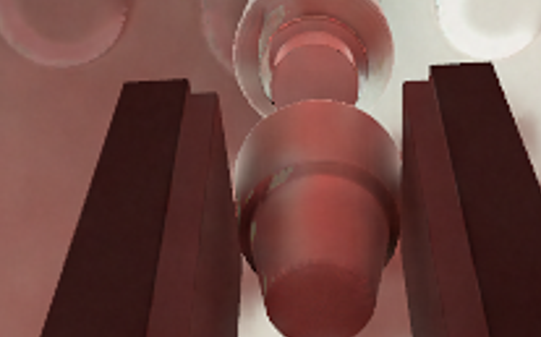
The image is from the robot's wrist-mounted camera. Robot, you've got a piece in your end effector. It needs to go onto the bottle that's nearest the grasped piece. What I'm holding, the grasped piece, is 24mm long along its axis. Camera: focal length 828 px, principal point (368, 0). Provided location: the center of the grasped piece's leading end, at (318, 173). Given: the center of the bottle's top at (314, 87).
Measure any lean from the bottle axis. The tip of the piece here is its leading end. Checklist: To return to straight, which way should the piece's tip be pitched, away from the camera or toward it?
The tip should be pitched 8° away from the camera.
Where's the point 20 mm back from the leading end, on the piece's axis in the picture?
(320, 278)
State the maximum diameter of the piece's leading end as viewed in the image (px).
166 px
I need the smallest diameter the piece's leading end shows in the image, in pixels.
146 px
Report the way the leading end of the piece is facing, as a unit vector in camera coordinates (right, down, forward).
[-0.07, -0.31, 0.95]
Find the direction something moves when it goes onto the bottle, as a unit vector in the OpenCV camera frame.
[-0.07, -0.18, 0.98]
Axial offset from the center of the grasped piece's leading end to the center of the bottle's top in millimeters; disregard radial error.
35 mm
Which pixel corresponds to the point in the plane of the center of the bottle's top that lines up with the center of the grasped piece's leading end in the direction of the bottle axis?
(316, 89)
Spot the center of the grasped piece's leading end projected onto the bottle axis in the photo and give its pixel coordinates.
(316, 170)
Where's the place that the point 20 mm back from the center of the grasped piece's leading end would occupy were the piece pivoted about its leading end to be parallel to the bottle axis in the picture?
(320, 253)
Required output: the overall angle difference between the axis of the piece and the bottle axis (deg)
8°
